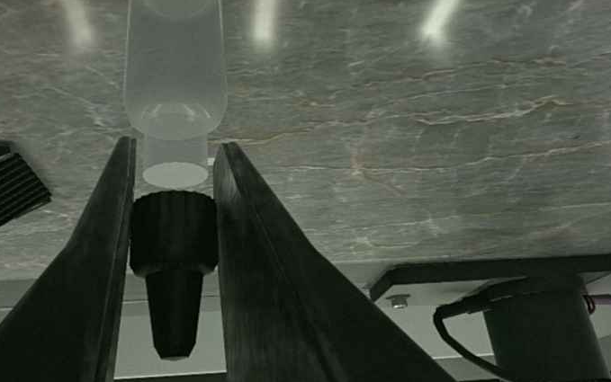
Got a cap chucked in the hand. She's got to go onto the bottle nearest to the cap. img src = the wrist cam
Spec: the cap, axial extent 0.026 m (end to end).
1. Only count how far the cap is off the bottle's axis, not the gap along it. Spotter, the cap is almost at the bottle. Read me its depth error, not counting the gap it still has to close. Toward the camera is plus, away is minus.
-3 mm

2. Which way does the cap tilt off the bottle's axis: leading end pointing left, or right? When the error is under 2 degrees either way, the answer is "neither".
neither

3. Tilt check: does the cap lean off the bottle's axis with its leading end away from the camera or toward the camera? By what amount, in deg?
1 degree toward
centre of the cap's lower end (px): (174, 204)
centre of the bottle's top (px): (175, 175)
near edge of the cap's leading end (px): (174, 189)
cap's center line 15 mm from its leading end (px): (174, 290)
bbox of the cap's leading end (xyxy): [131, 189, 216, 217]
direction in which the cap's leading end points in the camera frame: [-0.07, -0.87, 0.49]
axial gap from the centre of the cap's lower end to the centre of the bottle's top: 4 mm
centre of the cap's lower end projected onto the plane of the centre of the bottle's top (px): (174, 182)
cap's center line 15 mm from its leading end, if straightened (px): (173, 289)
